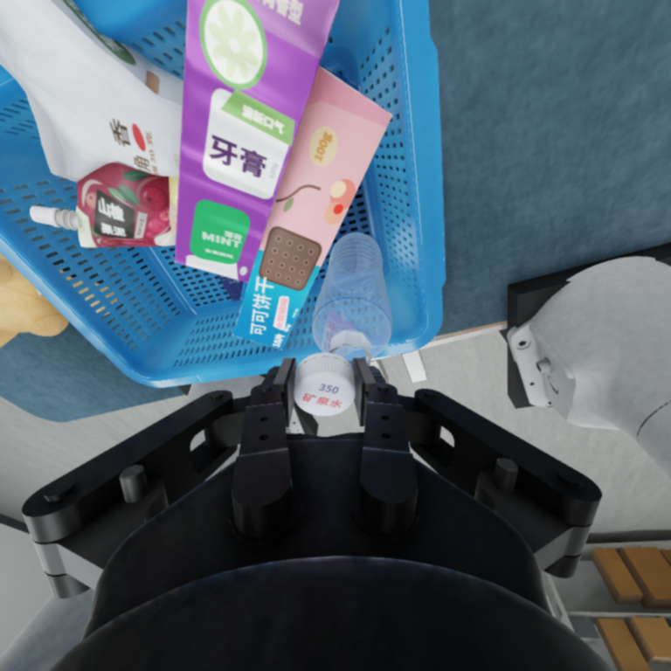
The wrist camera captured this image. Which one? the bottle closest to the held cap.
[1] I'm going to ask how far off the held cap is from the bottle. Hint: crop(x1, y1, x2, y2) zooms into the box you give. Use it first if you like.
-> crop(250, 320, 390, 460)
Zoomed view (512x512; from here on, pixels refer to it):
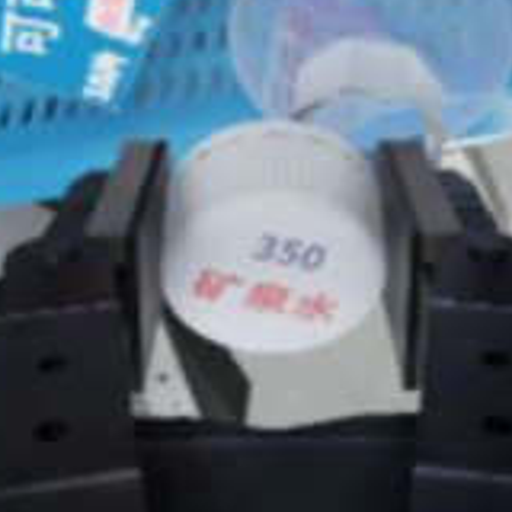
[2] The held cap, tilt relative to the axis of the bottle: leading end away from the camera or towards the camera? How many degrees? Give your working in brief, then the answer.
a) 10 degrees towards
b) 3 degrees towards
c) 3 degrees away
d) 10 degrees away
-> If it were straight, the held cap would be seen about 46° from end-on
It's seen about 43° from end-on
Its back end leans 46 - 43 = 3° towards the camera, so its leading end points away from the camera
Answer: c
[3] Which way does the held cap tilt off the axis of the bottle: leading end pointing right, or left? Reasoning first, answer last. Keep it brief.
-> Leading end at (273, 201)
10 mm back along its center line: (274, 247)
If it were straight, that would be at (265, 249)
The difference has a component of 8.3 px right
At about 6.74 px/mm, that's 8.3 / 6.74 = 1.2 mm
Its back end leans asin(1.2 / 10) = 7° that way, so its leading end points left
Answer: left
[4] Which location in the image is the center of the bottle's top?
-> (364, 150)
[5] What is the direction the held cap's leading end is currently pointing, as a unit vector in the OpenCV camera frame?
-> [-0.04, -0.57, 0.82]
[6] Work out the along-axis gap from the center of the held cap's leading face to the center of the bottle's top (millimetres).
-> 13.1 mm
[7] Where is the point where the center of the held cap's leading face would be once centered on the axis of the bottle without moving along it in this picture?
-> (361, 206)
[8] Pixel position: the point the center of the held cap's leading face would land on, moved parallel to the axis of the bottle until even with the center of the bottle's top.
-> (282, 145)
